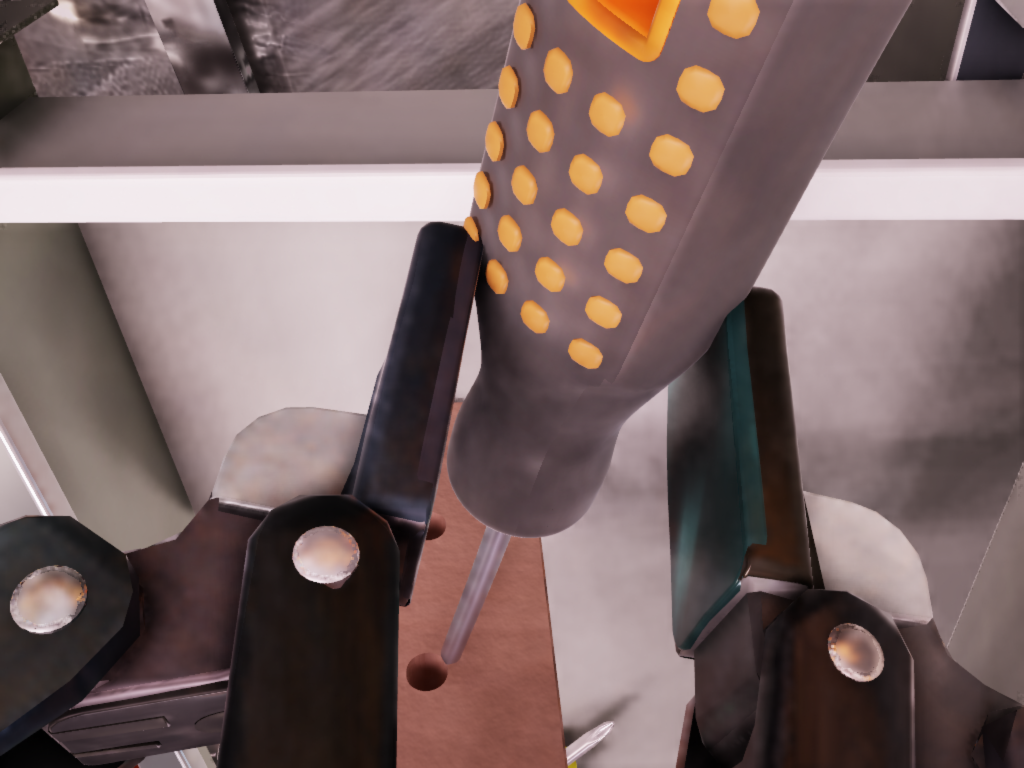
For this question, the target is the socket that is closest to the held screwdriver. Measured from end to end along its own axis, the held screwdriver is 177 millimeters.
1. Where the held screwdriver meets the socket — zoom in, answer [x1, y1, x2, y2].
[330, 540, 550, 760]
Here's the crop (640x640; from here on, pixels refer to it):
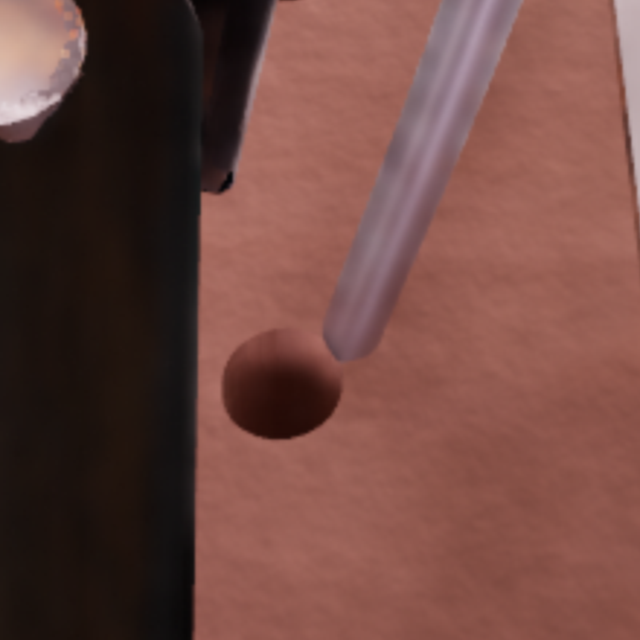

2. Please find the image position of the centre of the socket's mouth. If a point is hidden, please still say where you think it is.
(282, 382)

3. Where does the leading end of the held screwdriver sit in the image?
(342, 353)

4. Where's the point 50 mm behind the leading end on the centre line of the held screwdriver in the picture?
(469, 23)

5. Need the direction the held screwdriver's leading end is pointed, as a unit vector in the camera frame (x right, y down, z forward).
[-0.20, 0.62, 0.76]

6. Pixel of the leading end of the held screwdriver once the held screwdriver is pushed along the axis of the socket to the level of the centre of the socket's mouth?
(347, 421)

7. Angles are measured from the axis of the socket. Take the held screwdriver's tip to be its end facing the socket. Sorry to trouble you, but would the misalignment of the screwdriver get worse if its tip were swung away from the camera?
Yes

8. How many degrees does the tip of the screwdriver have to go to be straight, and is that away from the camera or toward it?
12.8°, toward the camera

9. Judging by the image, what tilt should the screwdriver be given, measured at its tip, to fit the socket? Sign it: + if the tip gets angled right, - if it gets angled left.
9.9°

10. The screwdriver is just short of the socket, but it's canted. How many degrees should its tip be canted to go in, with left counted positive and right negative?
-9.9°

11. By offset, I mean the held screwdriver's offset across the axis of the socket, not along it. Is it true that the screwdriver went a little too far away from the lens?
No
